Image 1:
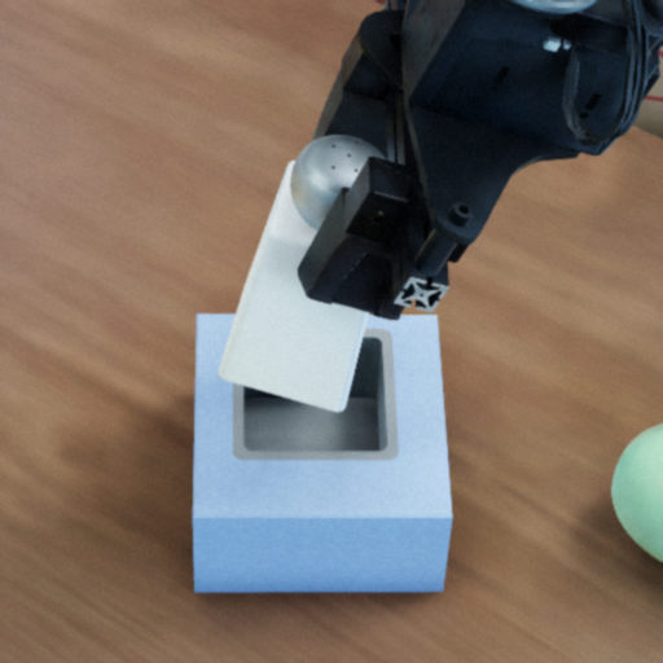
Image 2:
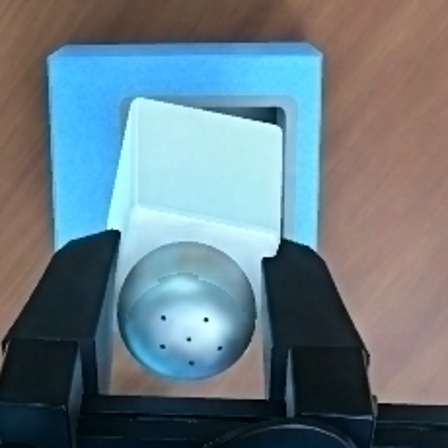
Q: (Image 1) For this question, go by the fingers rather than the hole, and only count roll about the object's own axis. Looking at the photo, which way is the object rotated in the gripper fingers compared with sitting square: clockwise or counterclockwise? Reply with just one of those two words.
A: clockwise
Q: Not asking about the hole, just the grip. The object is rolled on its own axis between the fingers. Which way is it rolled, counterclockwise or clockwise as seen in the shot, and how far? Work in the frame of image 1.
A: Clockwise, 12.0°
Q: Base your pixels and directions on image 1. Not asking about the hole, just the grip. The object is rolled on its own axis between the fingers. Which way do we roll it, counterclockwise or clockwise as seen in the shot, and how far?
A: Counterclockwise, 12.0°
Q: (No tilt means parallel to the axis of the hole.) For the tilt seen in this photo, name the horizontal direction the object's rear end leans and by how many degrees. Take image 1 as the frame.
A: Right, 9.8°
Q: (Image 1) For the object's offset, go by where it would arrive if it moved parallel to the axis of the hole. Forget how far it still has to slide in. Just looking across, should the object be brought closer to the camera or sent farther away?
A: farther away
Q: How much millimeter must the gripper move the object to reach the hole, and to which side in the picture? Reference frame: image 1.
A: 6 mm to the right
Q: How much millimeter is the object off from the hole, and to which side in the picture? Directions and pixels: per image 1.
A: 6 mm to the left
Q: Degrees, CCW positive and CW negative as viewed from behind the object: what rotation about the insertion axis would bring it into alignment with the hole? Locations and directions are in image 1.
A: 12.5°
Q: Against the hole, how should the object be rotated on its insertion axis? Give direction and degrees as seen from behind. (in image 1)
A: Anticlockwise 12.5°
